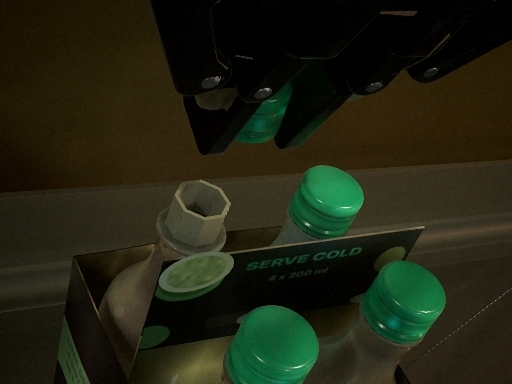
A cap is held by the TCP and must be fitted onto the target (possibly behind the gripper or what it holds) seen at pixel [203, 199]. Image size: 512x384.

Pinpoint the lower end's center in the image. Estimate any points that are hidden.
[241, 118]
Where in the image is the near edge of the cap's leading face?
[232, 141]
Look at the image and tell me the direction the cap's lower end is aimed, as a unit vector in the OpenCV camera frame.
[-0.28, 0.70, 0.65]
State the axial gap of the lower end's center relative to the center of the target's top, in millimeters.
35.4
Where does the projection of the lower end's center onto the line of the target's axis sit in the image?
[232, 121]
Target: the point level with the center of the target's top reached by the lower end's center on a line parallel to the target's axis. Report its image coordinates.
[211, 195]
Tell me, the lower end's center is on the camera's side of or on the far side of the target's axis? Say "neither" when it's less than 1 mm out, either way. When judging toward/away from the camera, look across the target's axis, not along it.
Far side
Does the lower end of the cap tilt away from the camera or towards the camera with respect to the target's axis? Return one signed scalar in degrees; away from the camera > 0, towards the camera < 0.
+1
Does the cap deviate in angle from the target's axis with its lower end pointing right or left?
Right
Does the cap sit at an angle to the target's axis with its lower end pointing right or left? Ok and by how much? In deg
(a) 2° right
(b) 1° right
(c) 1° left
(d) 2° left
a
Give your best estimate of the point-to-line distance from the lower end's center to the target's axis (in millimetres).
4.1
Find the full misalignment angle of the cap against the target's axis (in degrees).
2
